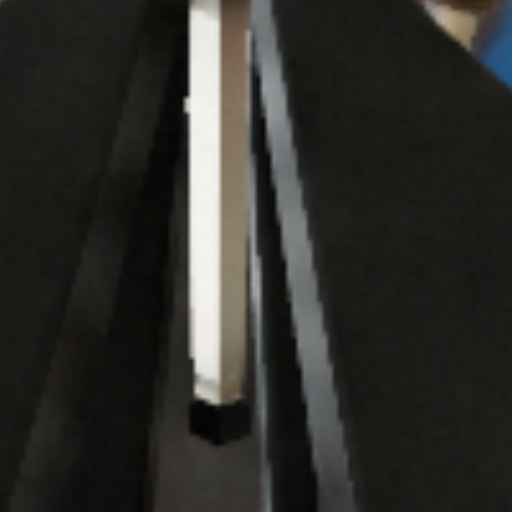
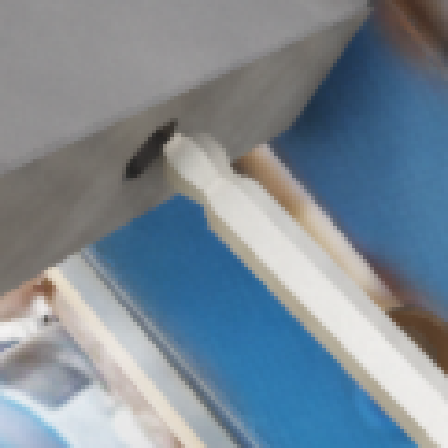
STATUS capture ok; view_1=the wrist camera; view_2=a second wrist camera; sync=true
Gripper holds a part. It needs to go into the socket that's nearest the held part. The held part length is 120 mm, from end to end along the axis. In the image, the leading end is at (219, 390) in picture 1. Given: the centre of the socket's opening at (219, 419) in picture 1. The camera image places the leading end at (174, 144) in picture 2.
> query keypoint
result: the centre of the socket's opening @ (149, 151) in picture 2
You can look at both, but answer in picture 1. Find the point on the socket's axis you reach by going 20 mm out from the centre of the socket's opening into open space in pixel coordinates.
(220, 308)
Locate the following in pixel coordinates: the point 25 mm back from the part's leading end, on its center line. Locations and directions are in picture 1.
(219, 277)
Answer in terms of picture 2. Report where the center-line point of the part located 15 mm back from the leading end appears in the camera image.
(292, 265)
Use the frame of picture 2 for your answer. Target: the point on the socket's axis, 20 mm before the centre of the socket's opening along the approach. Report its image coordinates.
(326, 307)
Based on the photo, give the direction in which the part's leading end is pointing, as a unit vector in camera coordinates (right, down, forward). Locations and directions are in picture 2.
[-0.68, -0.70, 0.21]
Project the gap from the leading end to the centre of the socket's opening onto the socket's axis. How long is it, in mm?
0.5 mm
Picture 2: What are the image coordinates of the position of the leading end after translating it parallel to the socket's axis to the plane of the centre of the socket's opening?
(170, 140)
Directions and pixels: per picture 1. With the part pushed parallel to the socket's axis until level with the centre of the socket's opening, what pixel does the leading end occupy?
(219, 393)
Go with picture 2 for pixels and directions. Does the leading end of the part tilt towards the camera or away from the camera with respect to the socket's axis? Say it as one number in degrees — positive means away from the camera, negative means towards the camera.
+7
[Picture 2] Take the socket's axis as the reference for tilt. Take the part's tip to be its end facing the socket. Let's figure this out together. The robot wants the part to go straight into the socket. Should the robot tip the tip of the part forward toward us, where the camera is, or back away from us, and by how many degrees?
Forward toward us, 7 degrees.
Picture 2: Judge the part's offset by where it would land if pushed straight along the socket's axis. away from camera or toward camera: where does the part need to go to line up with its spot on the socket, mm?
toward camera, 2.8 mm
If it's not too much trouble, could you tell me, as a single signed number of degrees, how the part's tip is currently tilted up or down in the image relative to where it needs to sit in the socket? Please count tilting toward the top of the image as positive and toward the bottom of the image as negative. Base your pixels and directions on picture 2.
+5°
